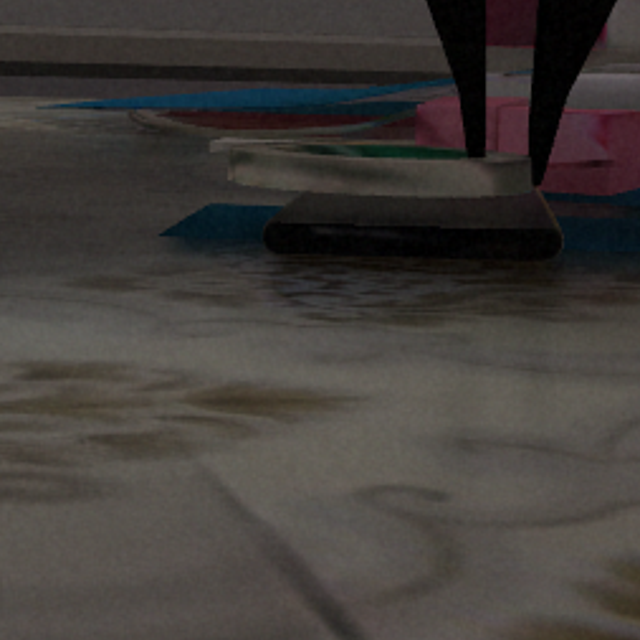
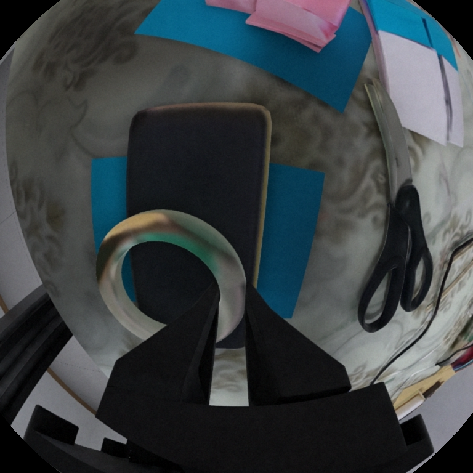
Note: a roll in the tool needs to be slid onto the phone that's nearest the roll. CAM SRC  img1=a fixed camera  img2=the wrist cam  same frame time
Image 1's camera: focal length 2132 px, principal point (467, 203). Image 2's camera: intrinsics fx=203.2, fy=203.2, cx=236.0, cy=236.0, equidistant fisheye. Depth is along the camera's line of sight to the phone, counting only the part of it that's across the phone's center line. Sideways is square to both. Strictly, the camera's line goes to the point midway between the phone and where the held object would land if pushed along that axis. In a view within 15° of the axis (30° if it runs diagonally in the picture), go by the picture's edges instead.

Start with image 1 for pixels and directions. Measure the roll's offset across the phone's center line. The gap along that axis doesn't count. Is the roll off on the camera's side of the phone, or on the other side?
the camera's side
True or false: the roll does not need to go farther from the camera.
False
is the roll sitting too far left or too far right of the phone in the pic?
too far left
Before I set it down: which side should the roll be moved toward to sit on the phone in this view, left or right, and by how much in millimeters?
Right, 12.1 millimeters
